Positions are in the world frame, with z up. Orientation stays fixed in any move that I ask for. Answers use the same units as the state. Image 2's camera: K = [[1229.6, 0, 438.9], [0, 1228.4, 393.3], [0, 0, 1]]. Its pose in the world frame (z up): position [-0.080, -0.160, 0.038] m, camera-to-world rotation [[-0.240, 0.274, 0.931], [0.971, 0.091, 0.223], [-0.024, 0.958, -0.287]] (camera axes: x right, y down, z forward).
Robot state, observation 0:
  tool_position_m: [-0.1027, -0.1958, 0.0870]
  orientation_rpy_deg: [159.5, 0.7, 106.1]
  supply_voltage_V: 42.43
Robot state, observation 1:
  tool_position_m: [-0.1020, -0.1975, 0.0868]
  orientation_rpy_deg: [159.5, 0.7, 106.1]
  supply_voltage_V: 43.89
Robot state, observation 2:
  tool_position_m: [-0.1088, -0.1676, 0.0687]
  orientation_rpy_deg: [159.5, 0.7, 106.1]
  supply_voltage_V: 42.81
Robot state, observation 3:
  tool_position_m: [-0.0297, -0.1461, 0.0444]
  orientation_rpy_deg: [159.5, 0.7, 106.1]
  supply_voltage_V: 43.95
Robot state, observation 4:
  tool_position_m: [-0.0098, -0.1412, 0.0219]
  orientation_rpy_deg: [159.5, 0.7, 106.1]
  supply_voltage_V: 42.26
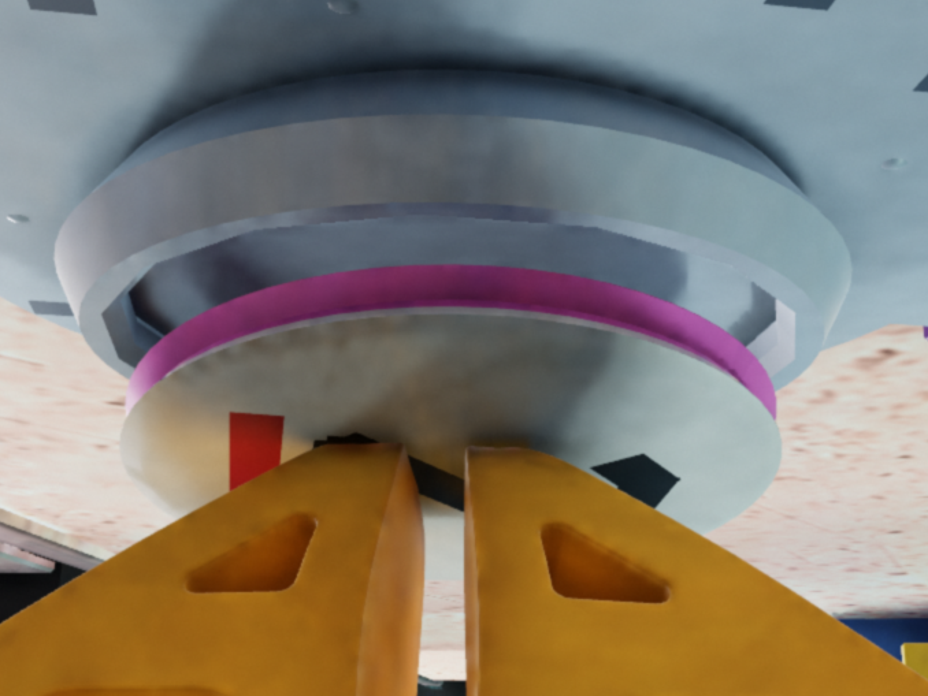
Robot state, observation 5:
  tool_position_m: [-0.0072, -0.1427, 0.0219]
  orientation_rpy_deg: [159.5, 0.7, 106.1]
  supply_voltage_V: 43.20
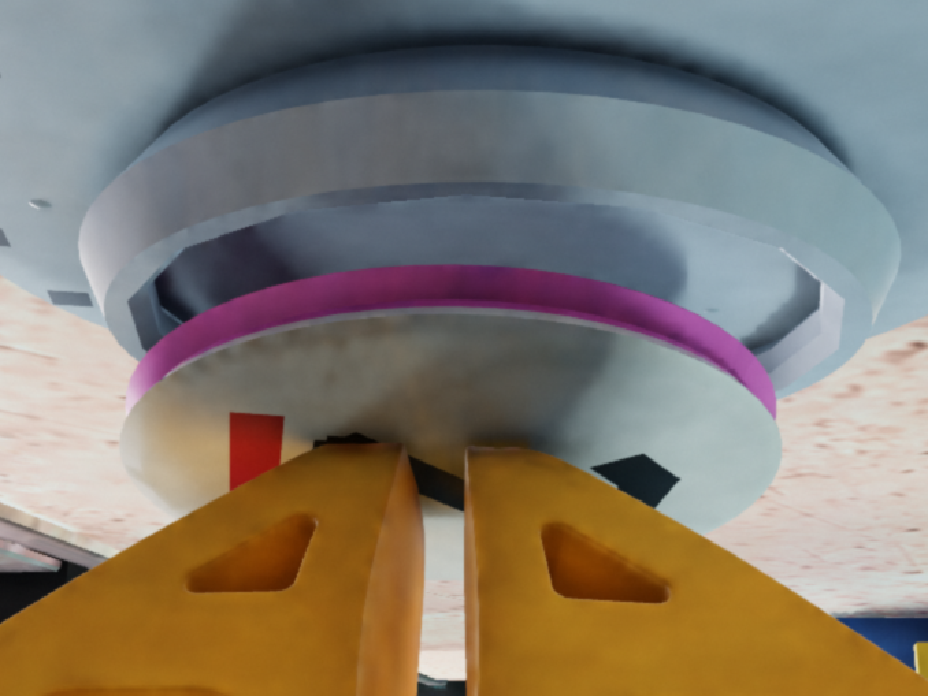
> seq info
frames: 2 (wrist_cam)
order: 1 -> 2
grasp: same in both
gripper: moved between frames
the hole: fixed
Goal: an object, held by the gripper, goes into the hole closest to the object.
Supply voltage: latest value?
43.20 V

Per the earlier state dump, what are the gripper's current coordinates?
[-0.0072, -0.1427, 0.0219]
